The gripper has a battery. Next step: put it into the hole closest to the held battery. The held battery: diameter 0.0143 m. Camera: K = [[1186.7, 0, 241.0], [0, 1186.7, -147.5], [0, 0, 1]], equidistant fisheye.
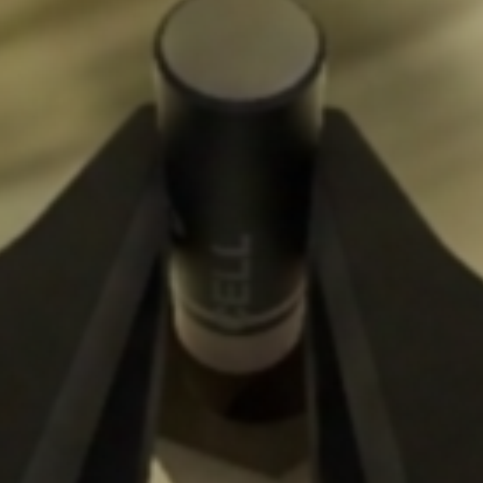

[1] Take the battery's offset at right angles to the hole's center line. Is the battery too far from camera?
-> Yes

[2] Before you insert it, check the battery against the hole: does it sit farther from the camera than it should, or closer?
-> Farther

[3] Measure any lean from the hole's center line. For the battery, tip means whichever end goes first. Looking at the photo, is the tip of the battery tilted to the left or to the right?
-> To the left.

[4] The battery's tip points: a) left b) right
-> a

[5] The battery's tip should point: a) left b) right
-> b

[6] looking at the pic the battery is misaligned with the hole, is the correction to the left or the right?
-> to the right

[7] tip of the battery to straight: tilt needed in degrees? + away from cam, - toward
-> -7°
